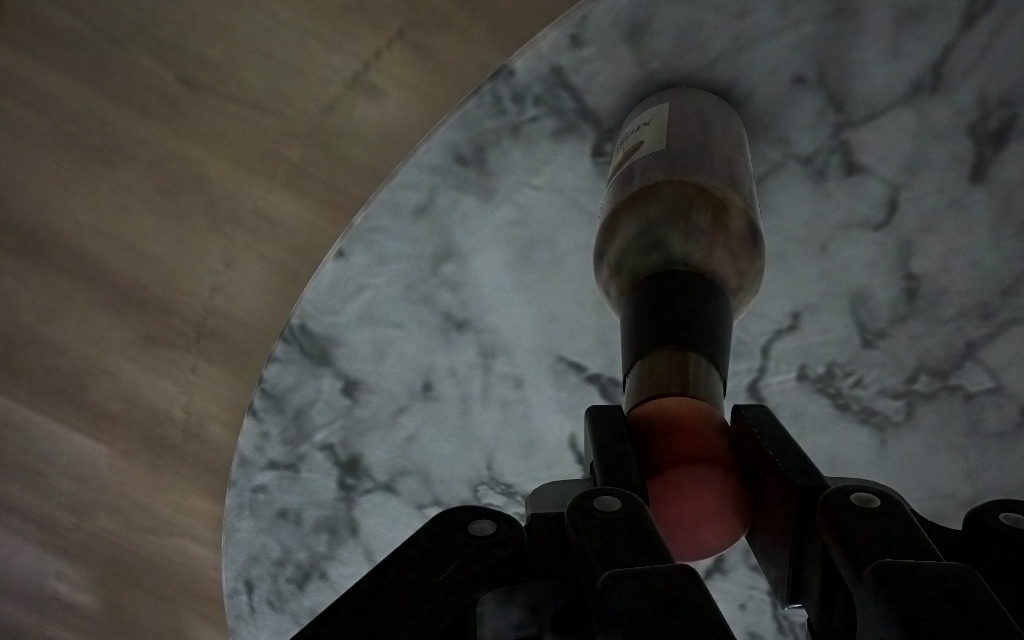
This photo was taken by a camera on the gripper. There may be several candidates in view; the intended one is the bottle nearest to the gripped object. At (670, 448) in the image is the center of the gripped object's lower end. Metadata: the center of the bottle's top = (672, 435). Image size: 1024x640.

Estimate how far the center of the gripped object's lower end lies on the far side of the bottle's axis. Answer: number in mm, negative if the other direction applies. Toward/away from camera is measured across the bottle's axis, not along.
-0.1
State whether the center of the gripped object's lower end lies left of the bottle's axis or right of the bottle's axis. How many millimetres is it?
Left, 0.4 mm
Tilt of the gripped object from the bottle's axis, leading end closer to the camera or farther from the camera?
Farther
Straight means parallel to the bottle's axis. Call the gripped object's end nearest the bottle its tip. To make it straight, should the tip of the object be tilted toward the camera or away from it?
The tip should be tilted 2° toward the camera.
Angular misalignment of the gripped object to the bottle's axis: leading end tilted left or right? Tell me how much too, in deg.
Left, 10°
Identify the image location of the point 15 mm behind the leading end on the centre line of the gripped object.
(683, 497)
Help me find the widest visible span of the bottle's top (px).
105 px
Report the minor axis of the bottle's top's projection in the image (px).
81 px
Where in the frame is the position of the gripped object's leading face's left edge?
(607, 451)
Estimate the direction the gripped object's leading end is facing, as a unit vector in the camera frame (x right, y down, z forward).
[0.01, -0.47, 0.88]
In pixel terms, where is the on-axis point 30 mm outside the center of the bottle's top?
(669, 542)
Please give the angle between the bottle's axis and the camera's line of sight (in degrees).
38°
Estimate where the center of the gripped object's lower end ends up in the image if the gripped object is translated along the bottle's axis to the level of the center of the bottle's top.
(670, 435)
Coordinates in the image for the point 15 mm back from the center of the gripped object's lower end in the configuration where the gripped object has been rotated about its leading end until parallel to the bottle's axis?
(668, 500)
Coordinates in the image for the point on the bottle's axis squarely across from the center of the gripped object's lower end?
(672, 449)
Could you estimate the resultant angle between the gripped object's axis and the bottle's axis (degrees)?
10°
